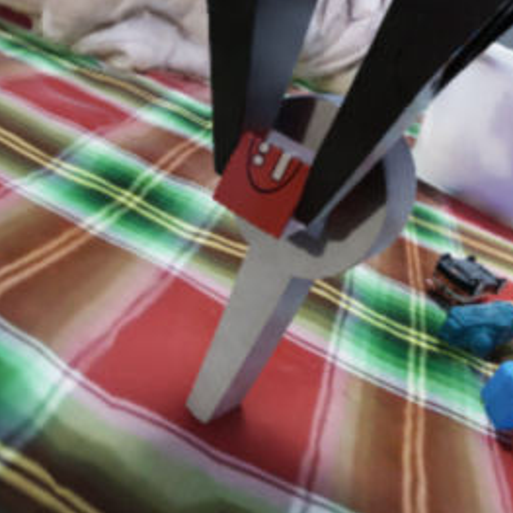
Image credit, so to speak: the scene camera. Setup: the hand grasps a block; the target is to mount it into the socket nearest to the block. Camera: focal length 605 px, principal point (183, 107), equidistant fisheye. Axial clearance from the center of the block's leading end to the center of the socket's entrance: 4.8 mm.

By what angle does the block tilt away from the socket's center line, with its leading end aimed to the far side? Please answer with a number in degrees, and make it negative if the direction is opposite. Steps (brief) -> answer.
Leading end at (289, 179)
10 mm back along its center line: (273, 182)
If it were straight, that would be at (265, 184)
The difference has a component of 8.0 px to the near side
At about 3.77 px/mm, that's 8.0 / 3.77 = 2.1 mm
Its back end leans asin(2.1 / 10) = 12° that way, so its leading end points to the far side
Answer: +12

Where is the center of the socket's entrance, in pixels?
(301, 189)

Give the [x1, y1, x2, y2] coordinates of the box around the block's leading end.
[243, 129, 337, 229]

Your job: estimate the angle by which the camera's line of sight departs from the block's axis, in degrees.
20°

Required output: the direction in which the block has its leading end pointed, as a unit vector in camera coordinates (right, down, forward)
[0.50, 0.04, 0.87]

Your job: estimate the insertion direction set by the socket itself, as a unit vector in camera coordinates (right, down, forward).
[0.67, -0.02, 0.75]
